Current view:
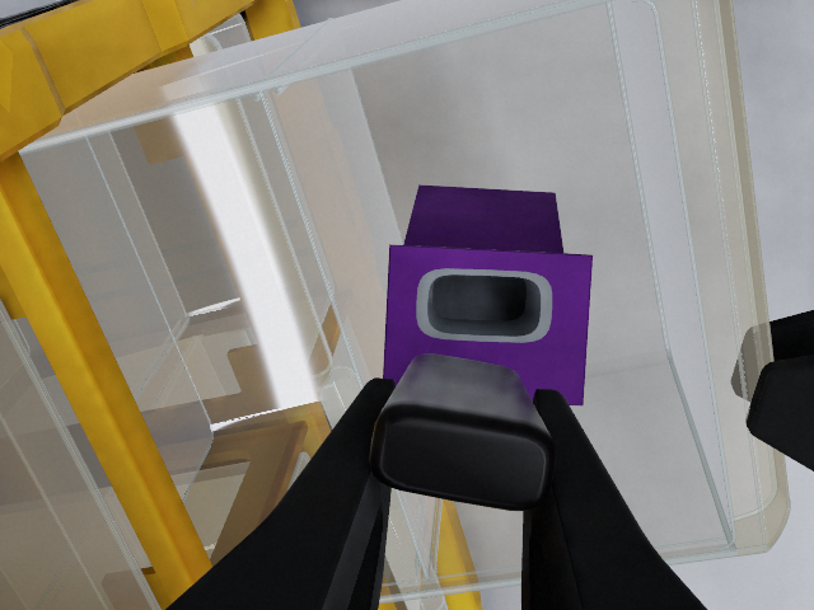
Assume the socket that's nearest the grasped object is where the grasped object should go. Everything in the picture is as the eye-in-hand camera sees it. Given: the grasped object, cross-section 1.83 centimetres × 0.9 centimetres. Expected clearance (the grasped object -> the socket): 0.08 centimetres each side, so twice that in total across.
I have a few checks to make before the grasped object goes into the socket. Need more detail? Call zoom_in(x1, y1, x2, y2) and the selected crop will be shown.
zoom_in(310, 150, 660, 500)
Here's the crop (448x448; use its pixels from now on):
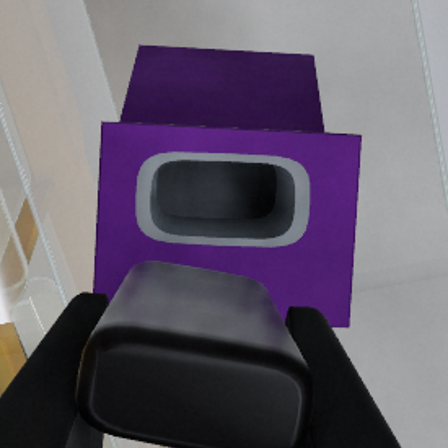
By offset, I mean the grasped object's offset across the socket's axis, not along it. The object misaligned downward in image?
Yes
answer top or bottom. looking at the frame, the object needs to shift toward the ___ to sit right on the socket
top
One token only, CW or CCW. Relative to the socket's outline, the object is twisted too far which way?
CW
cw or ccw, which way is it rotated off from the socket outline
cw
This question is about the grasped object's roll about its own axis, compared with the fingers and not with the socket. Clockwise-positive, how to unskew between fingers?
-7°
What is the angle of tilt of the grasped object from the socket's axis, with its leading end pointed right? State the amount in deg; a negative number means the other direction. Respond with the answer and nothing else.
1
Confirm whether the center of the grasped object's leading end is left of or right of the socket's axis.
Left
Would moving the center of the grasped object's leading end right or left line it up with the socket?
Right
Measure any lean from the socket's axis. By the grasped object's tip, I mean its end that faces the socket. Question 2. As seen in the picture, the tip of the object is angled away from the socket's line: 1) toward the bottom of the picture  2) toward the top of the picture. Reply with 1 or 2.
1
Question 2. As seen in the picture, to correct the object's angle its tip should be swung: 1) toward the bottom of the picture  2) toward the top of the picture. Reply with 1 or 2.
2
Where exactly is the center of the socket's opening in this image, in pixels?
(222, 199)
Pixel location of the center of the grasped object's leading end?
(195, 302)
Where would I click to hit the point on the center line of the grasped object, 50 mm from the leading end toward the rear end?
(194, 376)
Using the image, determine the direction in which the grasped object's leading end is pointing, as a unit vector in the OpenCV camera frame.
[0.06, -0.04, 1.00]
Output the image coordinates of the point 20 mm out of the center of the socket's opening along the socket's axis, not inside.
(227, 210)
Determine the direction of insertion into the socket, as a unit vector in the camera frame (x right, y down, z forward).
[0.05, -0.06, 1.00]
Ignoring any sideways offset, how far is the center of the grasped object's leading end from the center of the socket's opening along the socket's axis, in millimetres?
Hard to tell when looking along the axis: probably 1 to 18 mm. A side view would help.
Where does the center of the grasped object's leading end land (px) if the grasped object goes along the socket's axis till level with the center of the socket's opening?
(194, 286)
